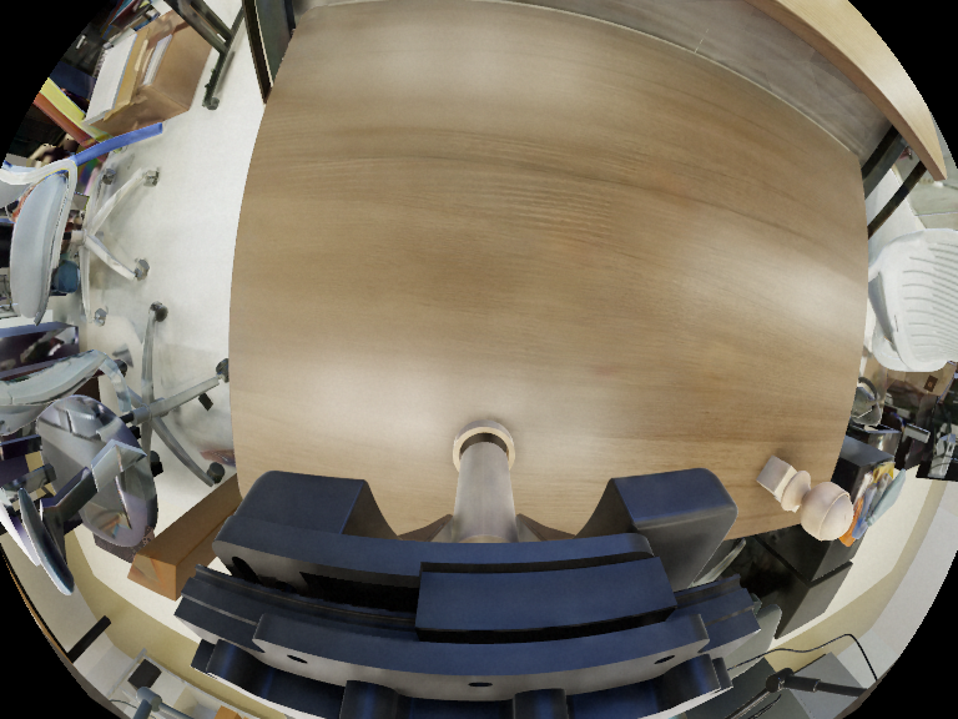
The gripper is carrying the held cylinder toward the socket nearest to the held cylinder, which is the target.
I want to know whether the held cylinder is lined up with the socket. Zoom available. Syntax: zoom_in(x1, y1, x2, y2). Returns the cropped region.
zoom_in(390, 390, 570, 570)
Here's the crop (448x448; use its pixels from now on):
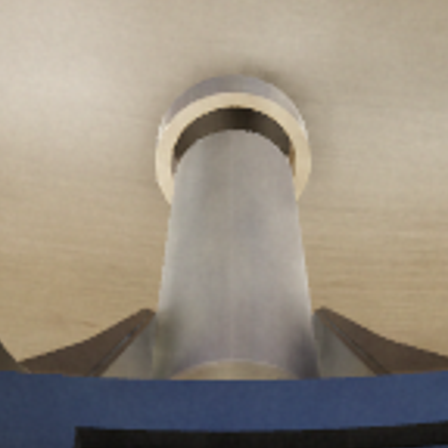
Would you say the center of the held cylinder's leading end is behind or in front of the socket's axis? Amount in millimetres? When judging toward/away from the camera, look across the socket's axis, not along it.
0 mm
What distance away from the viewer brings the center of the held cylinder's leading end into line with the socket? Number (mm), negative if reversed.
0
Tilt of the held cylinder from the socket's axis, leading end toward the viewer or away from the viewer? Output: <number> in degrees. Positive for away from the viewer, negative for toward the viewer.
-2
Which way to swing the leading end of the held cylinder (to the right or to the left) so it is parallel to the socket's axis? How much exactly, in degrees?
left, 1°
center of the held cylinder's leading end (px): [233, 181]
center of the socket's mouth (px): [233, 164]
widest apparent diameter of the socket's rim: 125 px
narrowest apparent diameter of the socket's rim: 111 px
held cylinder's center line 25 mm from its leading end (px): [234, 232]
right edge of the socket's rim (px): [296, 160]
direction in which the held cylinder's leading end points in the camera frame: [0.01, -0.19, 0.98]
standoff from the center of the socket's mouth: 10 mm
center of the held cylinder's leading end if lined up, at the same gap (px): [234, 181]
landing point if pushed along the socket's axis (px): [232, 164]
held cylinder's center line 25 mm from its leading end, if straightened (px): [236, 228]
